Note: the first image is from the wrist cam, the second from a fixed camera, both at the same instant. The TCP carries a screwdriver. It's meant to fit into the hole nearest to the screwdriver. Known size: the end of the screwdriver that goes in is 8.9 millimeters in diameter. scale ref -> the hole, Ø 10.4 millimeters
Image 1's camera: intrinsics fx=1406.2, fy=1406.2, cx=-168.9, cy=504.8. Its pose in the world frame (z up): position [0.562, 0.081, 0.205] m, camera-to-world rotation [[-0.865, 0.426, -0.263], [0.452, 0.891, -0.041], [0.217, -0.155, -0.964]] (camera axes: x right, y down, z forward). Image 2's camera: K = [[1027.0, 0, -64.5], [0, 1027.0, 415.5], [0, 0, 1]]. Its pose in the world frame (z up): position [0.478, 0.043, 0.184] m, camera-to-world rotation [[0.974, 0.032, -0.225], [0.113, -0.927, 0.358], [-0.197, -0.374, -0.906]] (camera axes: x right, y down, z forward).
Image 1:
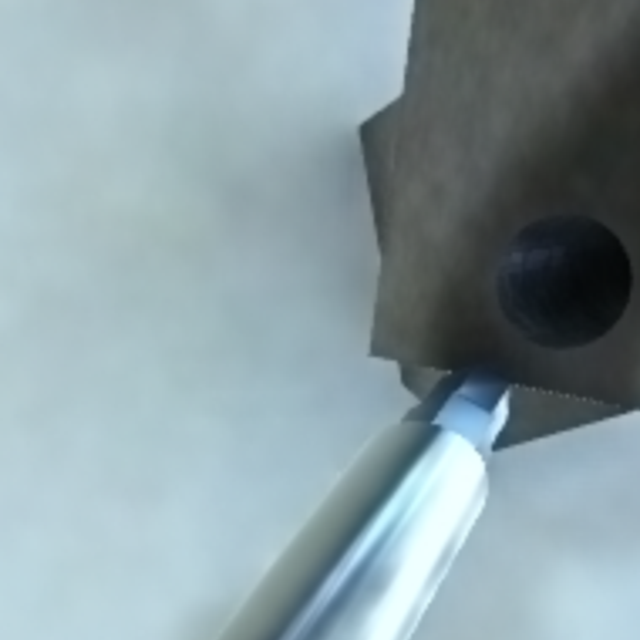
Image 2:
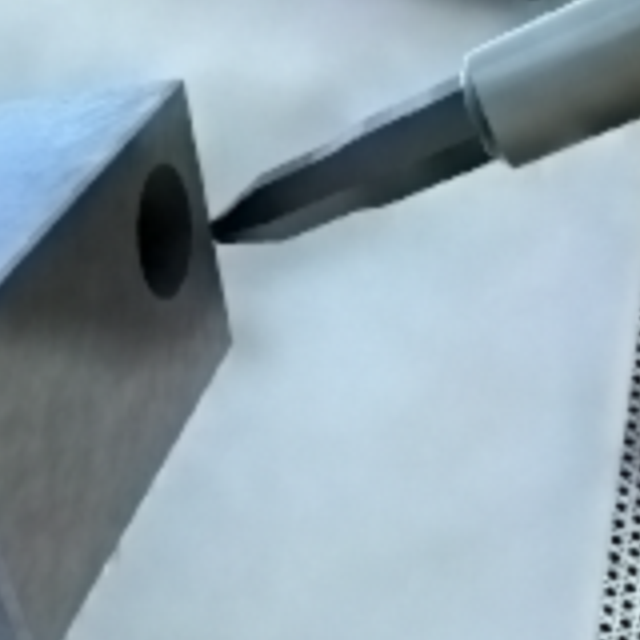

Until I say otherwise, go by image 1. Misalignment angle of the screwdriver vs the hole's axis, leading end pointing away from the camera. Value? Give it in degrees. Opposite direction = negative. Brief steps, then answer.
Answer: Leading end at [488, 376]
30 mm back along its center line: [386, 529]
If it were straight, that would be at [256, 437]
The difference has a component of 88.7 px toward the camera
At about 12.59 px/mm, that's 88.7 / 12.59 = 7.0 mm
Its back end leans asin(7.0 / 30) = 13° that way, so its leading end points away from the camera
=> 13
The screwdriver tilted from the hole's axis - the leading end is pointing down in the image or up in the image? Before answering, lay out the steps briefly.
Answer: Leading end at [488, 376]
30 mm back along its center line: [386, 529]
If it were straight, that would be at [256, 437]
The difference has a component of 113.9 px down in the image
At about 14.78 px/mm, that's 113.9 / 14.78 = 7.7 mm
Its back end leans asin(7.7 / 30) = 15° that way, so its leading end points up in the image
=> Up
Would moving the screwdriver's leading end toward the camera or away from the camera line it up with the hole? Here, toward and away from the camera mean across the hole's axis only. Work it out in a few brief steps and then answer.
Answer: Image 1: leading end at [488, 376], hole at [561, 282]
Image 2: leading end at [215, 232], hole at [165, 232]
Let g be the gap along the axis, d the offset away from image 1's camera, and s the offset downward in image 1
s ≈ 5.9 mm
In image 1 it looks 6.4 mm out along the axis: 0.45 g + 0.89 d - 0.05 s = 6.4
In image 2 it looks 4.0 mm out along the axis: 0.92 g + 0.3 d + 0.26 s = 4.0
Solving: g = 0.3 mm, d = 7.4 mm
=> Toward
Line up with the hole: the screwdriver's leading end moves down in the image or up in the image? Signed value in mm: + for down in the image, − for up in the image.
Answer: -5.9
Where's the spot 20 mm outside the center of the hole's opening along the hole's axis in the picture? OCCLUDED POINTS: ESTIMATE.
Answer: [415, 311]
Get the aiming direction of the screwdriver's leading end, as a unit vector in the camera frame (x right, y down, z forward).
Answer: [0.56, -0.40, 0.72]
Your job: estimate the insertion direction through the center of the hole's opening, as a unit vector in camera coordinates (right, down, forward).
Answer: [0.80, -0.19, 0.57]
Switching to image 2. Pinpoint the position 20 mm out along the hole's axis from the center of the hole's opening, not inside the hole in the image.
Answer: [454, 217]
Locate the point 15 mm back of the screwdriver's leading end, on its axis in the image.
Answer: [396, 153]
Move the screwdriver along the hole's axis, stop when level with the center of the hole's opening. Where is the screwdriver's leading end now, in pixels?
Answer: [210, 233]
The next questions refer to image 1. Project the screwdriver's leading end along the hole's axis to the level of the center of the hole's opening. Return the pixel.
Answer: [490, 375]
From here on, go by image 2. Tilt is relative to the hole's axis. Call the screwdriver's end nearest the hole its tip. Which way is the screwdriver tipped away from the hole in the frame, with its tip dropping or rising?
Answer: dropping
